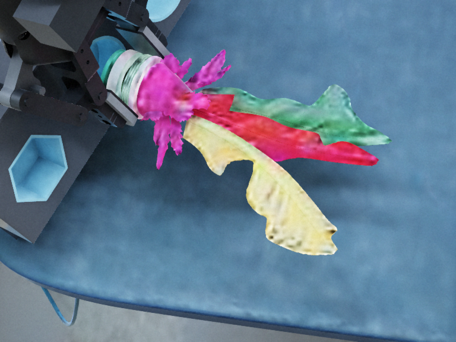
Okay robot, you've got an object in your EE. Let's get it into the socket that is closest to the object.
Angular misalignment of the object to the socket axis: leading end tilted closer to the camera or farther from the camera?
Closer
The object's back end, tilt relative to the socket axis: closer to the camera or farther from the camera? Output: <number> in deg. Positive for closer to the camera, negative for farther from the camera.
-16
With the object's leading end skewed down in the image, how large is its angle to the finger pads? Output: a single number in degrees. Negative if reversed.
0
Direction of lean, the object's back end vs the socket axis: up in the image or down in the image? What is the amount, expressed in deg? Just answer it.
0 deg
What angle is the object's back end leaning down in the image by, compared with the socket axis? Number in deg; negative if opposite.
0
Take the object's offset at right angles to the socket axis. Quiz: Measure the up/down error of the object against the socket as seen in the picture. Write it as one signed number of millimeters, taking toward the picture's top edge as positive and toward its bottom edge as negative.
+2.7 mm
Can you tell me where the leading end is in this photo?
[113, 74]
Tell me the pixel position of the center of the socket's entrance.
[100, 74]
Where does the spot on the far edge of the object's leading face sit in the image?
[124, 78]
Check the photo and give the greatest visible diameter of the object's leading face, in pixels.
54 px
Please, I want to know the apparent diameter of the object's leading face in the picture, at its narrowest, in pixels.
24 px
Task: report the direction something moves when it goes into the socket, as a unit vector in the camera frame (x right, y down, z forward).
[-0.76, -0.31, 0.57]
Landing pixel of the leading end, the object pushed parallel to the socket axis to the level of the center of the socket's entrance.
[103, 70]
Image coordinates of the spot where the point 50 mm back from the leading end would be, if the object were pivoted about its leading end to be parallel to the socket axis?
[170, 95]
